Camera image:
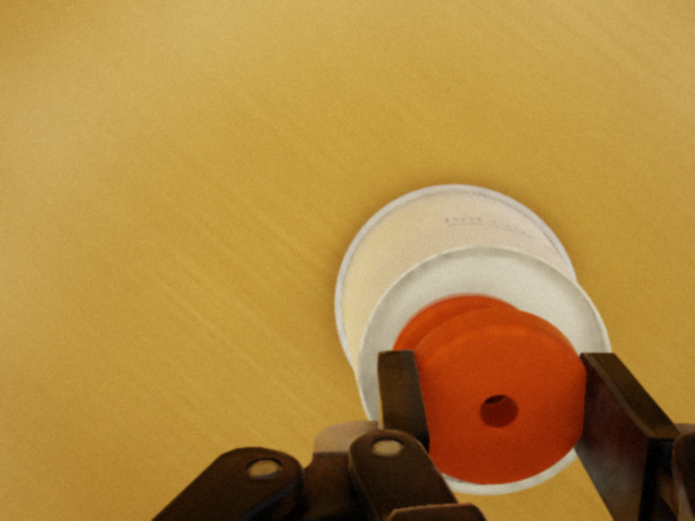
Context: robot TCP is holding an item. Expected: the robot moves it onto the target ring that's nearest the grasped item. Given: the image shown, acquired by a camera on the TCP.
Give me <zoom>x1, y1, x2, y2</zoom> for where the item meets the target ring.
<zoom>305, 131, 695, 521</zoom>
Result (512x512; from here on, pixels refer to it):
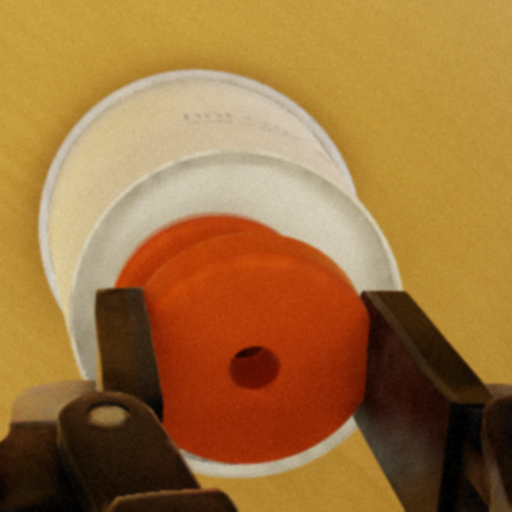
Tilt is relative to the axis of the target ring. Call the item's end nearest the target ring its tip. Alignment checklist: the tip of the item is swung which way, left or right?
left
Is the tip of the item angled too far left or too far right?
Too far left
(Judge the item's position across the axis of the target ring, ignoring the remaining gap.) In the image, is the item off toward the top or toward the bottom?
Top
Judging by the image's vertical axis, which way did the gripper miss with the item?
Up
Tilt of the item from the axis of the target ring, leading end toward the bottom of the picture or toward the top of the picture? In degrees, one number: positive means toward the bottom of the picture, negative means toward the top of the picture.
-19.1
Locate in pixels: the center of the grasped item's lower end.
(243, 333)
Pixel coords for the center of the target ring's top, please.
(218, 326)
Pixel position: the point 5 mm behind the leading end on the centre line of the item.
(248, 350)
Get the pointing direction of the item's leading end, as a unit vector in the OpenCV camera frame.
[-0.01, -0.40, 0.92]
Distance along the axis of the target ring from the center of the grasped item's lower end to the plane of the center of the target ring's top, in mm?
Can't tell exactly when looking along the axis: probably 8 to 28 mm. A look from the side would help.
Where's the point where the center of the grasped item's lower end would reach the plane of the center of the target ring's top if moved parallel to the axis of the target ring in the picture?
(235, 317)
